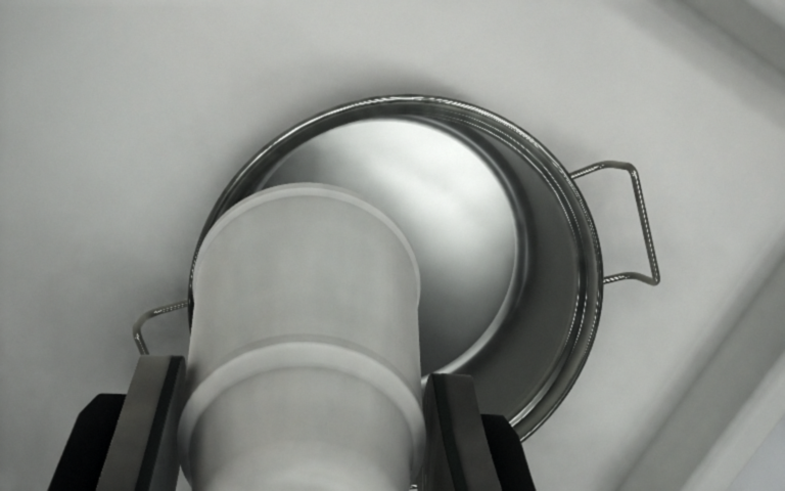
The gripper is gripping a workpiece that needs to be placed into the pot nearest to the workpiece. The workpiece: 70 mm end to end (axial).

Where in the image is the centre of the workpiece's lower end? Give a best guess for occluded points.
(308, 284)

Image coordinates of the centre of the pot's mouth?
(403, 307)

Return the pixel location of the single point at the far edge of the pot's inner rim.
(457, 474)

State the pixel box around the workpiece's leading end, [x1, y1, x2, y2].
[194, 181, 418, 376]

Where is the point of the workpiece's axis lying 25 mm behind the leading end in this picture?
(305, 353)

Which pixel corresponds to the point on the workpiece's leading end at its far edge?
(342, 371)

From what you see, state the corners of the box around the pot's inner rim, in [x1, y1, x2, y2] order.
[195, 103, 597, 486]

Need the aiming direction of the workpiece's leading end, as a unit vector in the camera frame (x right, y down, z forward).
[-0.07, -0.46, 0.89]

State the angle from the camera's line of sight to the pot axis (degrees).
23

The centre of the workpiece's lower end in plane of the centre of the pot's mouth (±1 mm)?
no

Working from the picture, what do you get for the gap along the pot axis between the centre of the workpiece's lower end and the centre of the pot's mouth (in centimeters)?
2.1

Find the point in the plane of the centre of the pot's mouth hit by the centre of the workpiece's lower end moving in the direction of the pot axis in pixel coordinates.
(302, 254)

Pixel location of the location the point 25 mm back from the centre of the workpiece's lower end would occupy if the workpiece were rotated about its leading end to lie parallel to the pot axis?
(316, 331)

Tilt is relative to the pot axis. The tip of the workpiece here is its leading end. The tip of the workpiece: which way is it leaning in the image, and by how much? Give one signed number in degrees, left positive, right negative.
-7°

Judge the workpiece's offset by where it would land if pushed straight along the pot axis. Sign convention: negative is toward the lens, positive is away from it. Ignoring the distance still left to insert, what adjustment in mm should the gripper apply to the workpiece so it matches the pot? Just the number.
20

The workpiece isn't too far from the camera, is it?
No, it isn't.

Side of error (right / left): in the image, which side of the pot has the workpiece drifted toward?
Left

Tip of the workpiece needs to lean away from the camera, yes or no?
Yes
